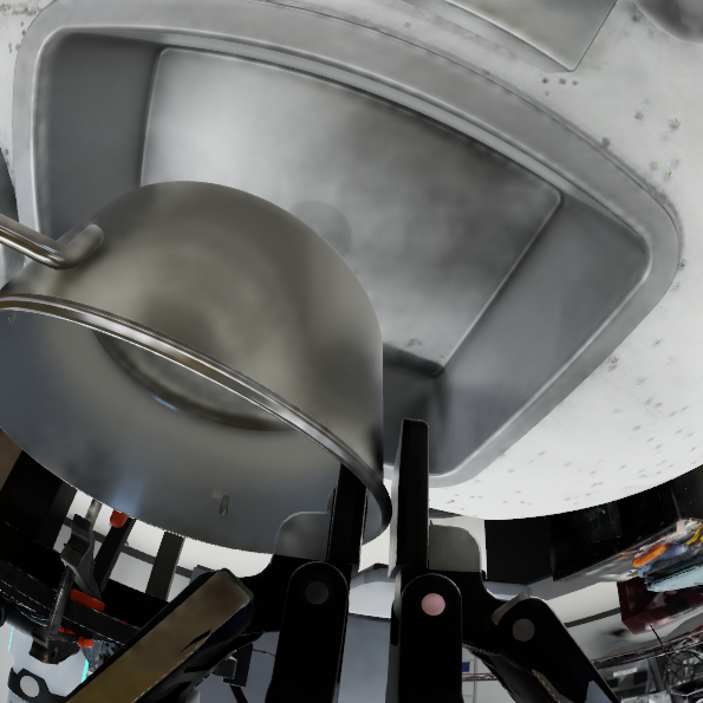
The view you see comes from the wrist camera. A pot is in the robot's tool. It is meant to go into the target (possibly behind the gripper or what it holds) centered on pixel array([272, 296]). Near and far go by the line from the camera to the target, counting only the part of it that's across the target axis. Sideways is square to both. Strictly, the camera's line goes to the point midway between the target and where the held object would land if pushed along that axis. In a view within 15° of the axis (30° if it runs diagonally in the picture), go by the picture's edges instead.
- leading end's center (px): [219, 325]
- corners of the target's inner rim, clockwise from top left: [40, 30], [665, 253], [443, 479], [64, 350]
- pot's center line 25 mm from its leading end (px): [193, 379]
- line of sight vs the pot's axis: 50 deg
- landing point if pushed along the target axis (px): [228, 310]
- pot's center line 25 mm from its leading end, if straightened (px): [190, 375]
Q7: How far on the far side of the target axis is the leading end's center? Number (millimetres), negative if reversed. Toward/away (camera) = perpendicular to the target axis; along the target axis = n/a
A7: +16.3
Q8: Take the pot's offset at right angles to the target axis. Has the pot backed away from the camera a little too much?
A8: Yes
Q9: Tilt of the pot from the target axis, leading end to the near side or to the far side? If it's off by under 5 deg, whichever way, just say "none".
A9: none
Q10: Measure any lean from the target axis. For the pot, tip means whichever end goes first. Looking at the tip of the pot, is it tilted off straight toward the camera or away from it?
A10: Toward
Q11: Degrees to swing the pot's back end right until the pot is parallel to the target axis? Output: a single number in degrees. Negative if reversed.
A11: -3
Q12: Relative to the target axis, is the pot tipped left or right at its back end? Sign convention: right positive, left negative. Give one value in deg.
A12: +3
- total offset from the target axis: 19.9 mm
